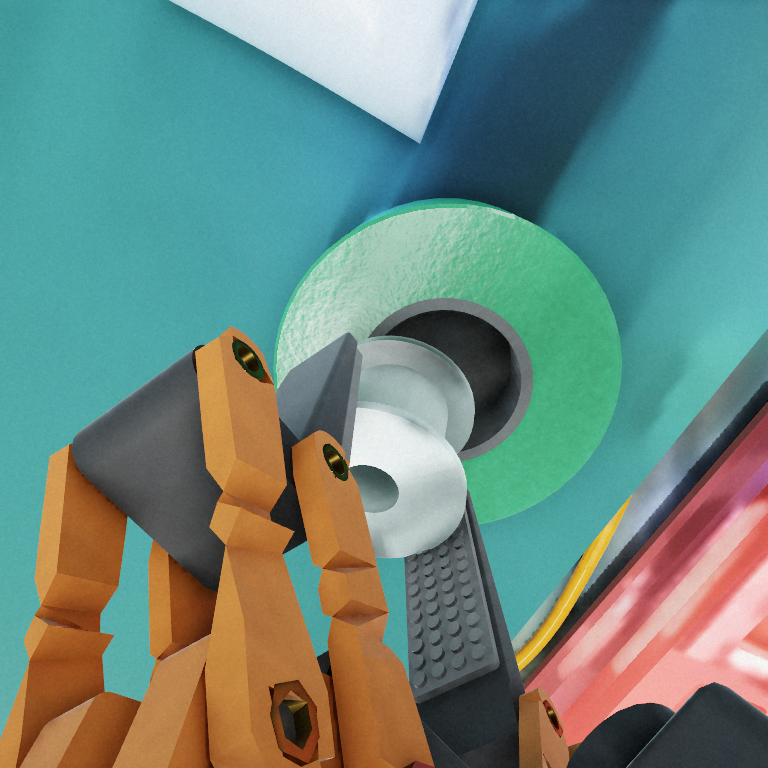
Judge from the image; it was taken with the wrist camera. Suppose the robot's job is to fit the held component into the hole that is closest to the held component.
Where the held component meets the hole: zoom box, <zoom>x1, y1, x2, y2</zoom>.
<zoom>170, 170, 610, 610</zoom>
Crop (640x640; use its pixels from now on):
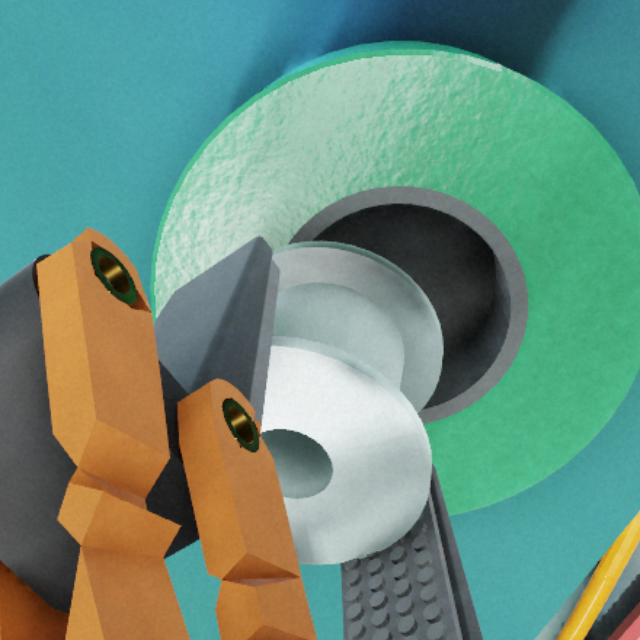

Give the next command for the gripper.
Tilt the held component's tail end 7° right and 9° towards the camera, pivoting on its leading end. Shift the held component 14.9 mm right and 4.0 mm towards the camera. Then push it straight in.

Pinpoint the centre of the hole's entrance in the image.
(396, 313)

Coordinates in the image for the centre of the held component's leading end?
(328, 343)

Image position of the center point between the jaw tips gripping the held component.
(310, 381)

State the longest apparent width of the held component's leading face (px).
227

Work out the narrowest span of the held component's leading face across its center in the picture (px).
187

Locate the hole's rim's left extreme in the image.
(285, 308)

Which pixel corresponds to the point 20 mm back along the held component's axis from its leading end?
(310, 398)

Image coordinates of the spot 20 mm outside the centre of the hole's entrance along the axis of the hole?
(398, 349)

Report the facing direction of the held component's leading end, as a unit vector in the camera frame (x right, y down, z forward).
[0.20, -0.50, 0.84]

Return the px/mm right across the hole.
4.4

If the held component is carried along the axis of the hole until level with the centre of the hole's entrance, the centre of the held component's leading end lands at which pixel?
(331, 326)

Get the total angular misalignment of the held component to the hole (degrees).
11

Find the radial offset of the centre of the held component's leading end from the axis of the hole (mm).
15.4
